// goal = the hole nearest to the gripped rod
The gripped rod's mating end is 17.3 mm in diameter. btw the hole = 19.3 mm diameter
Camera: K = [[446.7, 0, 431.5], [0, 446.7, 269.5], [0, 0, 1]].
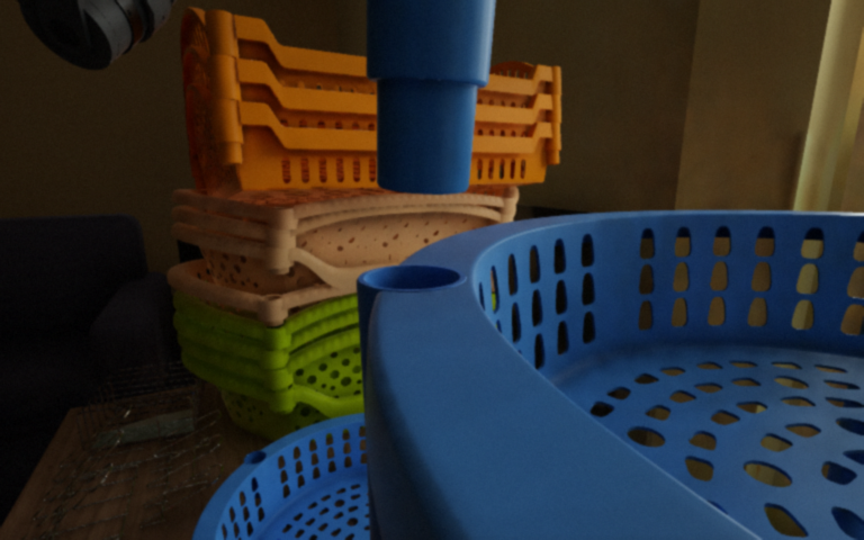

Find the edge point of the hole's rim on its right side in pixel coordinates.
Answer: (459, 275)
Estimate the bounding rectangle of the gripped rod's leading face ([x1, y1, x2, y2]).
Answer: [376, 181, 468, 194]
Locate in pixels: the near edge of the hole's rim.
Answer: (411, 289)
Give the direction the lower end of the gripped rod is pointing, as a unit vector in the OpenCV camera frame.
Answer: [-0.05, 0.95, 0.31]
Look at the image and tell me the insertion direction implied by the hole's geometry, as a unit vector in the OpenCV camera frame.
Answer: [0.00, 0.97, 0.23]
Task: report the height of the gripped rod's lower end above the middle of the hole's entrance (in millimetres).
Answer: 18 mm
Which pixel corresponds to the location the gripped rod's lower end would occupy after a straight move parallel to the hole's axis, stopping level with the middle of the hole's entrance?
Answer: (423, 282)
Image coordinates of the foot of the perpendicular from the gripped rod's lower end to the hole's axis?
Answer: (410, 186)
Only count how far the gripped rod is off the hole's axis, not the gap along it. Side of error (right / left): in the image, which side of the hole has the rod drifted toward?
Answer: Right
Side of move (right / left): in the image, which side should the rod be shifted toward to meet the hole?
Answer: Left
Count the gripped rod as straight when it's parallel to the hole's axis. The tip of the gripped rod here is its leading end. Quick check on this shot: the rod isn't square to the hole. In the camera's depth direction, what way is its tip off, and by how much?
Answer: Away from the camera, 5°
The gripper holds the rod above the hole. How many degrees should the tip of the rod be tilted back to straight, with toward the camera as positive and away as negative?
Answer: +5°
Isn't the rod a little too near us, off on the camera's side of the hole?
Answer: Yes
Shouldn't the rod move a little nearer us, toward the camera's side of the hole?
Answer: No
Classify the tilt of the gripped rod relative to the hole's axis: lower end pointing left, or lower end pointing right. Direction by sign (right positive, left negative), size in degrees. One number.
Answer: -3
